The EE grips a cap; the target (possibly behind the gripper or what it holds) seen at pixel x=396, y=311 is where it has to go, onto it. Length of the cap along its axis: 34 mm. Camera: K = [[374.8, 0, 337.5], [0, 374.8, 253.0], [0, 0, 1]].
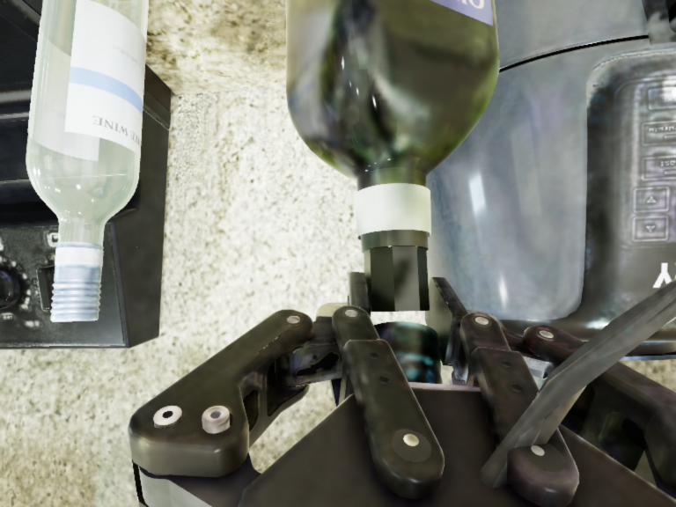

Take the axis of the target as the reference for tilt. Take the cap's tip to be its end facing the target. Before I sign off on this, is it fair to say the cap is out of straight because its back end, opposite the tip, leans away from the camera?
No

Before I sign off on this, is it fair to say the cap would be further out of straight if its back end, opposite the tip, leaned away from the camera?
No

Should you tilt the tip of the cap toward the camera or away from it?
toward
